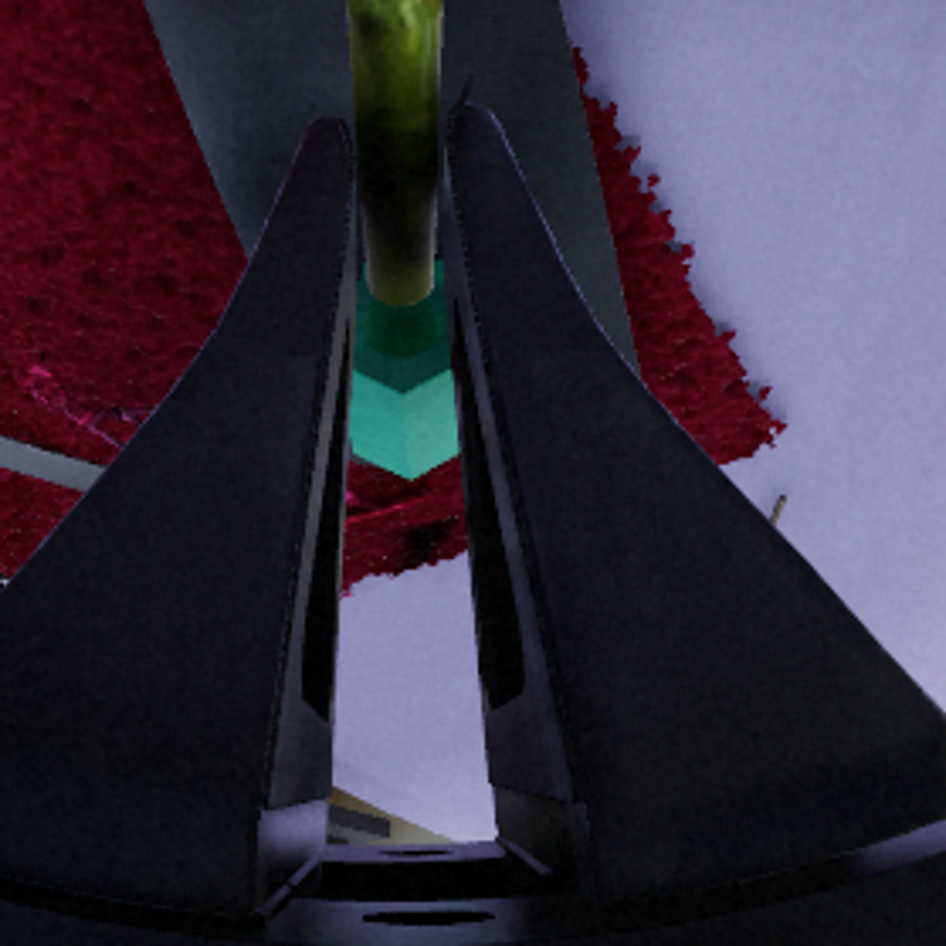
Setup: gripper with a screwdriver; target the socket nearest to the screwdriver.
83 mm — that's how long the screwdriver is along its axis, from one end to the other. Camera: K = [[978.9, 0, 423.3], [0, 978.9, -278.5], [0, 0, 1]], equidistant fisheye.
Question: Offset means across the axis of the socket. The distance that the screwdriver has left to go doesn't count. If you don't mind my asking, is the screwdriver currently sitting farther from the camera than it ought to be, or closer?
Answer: farther

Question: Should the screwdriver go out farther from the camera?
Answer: No

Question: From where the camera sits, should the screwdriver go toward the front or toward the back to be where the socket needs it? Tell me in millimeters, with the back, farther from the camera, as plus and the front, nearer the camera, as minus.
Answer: -0.8 mm

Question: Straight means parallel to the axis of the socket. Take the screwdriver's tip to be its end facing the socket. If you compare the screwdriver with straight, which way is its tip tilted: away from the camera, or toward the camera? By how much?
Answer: Toward the camera, 6 degrees

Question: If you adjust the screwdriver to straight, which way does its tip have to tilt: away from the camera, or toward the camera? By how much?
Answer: Away from the camera, 6 degrees
